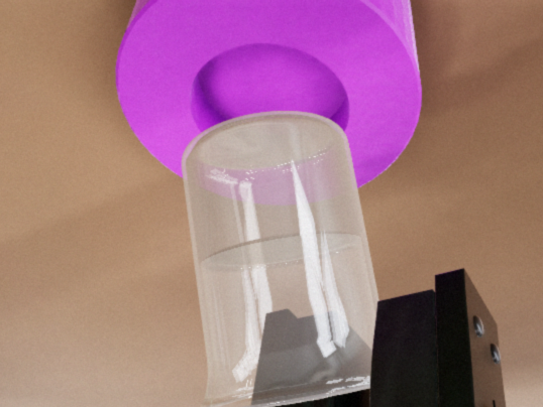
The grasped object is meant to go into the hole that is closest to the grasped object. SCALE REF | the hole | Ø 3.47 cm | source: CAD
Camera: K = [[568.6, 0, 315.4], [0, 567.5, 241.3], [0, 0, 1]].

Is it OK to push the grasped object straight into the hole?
No. Tilt the grasped object's tail end 14° left and 23° closer to the camera, pivoting on its leading end. Move the grasped object 0.8 mm right and 2.1 mm farther from the camera. Then push it straight in.
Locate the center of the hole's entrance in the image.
(270, 112)
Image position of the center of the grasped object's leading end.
(263, 140)
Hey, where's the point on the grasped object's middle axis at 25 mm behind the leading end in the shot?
(282, 259)
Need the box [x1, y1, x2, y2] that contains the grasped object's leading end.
[183, 105, 340, 168]
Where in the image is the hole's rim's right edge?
(348, 122)
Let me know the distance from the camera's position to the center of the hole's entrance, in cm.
12.8 cm
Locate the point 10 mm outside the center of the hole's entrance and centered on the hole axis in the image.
(266, 144)
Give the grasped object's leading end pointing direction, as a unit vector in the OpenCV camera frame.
[-0.17, -0.97, 0.19]
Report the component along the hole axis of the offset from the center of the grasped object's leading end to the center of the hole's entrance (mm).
11.1
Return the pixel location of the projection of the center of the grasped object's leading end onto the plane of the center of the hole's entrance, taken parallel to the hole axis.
(267, 104)
